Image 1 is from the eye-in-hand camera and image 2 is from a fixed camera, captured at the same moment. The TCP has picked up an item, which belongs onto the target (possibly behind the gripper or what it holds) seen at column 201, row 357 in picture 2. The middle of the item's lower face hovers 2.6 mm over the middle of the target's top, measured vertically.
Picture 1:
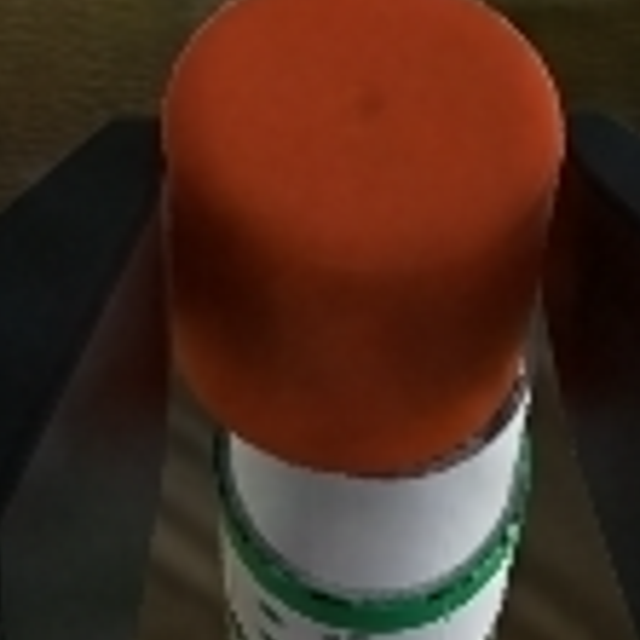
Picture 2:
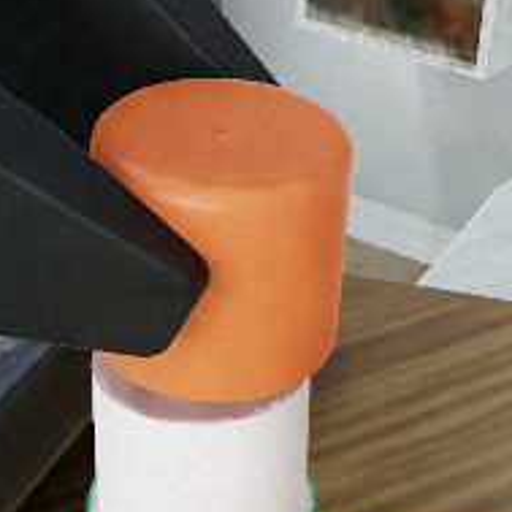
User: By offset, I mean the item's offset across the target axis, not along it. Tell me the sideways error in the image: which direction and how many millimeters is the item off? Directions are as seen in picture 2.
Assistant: Right, 1.3 mm

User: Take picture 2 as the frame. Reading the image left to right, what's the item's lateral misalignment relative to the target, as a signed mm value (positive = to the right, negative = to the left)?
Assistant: +1.3 mm

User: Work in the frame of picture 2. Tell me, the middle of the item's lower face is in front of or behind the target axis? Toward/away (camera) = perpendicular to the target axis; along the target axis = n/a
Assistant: behind

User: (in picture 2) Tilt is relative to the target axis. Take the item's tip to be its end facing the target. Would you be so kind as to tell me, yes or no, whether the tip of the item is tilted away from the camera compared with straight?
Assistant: Yes

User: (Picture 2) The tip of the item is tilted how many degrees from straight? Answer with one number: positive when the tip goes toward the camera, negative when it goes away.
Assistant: -2°

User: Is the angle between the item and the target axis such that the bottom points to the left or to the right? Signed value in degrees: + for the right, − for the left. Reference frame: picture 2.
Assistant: -2

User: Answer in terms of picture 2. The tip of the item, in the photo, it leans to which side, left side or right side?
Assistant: left

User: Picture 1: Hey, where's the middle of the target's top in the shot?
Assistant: (380, 329)

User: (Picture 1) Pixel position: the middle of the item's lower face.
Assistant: (348, 307)

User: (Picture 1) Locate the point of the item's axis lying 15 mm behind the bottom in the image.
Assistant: (357, 180)

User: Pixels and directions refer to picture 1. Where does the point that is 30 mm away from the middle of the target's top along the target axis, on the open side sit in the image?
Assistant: (399, 78)

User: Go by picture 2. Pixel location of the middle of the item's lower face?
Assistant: (214, 326)

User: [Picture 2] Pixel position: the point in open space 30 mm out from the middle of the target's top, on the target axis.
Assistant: (200, 93)

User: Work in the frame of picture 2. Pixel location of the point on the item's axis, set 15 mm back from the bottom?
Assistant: (220, 203)

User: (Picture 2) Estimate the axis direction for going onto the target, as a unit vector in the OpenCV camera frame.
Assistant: [-0.04, 0.87, 0.49]

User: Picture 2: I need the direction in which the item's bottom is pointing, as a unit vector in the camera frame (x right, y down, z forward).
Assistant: [-0.08, 0.85, 0.52]

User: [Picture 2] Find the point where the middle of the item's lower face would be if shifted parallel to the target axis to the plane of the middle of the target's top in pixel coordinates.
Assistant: (214, 346)

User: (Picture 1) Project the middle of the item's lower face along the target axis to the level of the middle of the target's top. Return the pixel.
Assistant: (347, 325)

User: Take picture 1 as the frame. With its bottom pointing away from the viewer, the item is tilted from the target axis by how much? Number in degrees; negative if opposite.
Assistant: -3

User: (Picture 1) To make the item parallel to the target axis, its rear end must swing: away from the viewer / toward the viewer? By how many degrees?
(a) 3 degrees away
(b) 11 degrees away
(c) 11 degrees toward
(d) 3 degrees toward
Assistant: d
